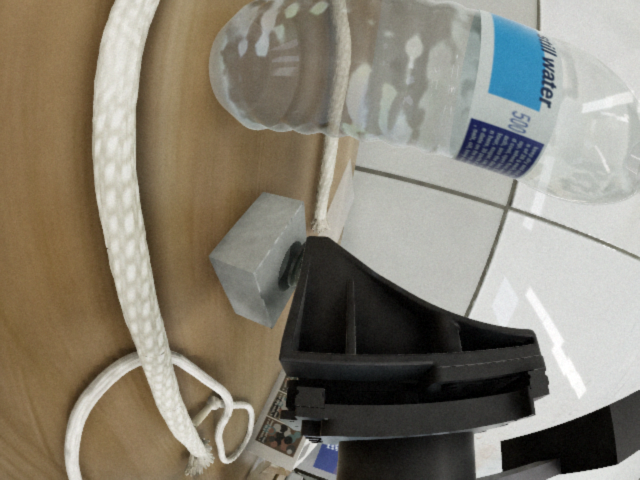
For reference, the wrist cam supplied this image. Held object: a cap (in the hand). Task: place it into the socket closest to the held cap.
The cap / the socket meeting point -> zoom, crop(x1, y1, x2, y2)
crop(220, 200, 340, 320)
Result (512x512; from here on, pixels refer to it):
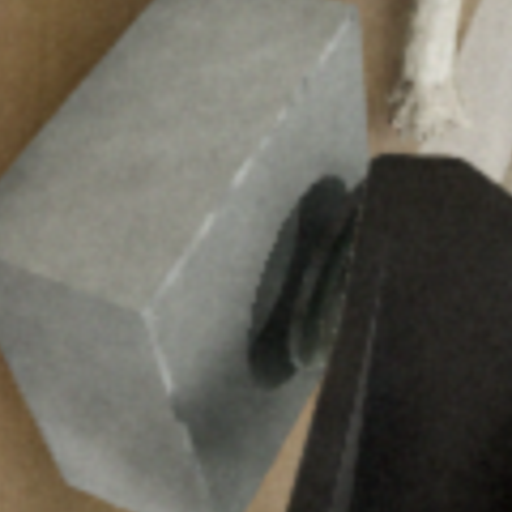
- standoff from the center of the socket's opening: 5.9 mm

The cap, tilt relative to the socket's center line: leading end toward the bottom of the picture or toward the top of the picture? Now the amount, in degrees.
7° up

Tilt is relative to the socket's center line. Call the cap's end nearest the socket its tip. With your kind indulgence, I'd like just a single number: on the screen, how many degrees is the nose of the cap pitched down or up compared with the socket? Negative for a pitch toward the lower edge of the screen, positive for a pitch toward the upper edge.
+7°
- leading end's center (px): (347, 263)
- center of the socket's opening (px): (302, 283)
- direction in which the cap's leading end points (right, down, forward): [-0.89, -0.38, 0.26]
